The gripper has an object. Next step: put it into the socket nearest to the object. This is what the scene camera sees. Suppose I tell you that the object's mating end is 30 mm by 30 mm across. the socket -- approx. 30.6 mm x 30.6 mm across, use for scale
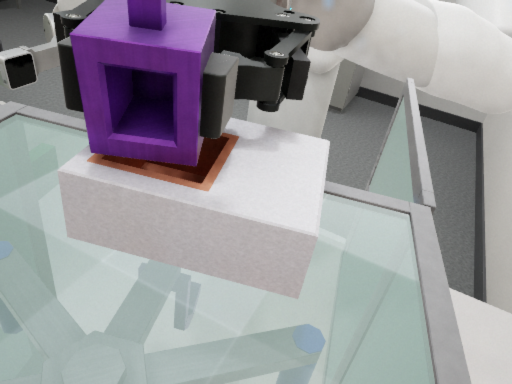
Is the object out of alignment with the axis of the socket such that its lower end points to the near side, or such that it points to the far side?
Far side
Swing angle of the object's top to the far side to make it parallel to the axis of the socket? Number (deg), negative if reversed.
6.6
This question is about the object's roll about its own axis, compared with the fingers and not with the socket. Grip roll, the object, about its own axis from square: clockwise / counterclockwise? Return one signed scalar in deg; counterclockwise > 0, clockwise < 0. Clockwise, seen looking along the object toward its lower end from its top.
6.7
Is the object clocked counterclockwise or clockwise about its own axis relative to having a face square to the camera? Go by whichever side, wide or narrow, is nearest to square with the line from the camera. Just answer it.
Clockwise
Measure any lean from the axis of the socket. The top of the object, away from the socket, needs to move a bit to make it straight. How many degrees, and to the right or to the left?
2.5° to the right
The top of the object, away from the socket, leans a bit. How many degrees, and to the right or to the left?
2.5° to the left
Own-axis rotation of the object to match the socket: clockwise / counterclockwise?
Clockwise
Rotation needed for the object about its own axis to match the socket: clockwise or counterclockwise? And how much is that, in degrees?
10.3° clockwise
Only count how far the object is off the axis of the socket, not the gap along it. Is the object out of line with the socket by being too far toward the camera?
No
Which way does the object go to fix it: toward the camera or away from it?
Toward the camera, 1 mm.
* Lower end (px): [155, 131]
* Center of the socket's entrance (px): [170, 147]
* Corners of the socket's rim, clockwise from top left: [100, 158], [145, 118], [229, 138], [201, 183]
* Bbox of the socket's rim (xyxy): [100, 118, 229, 183]
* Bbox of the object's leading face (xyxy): [90, 100, 210, 167]
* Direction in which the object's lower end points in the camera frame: [-0.13, 0.74, 0.66]
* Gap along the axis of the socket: 5 mm
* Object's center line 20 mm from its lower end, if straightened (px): [156, 68]
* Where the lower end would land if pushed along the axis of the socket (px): [155, 144]
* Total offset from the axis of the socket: 5 mm
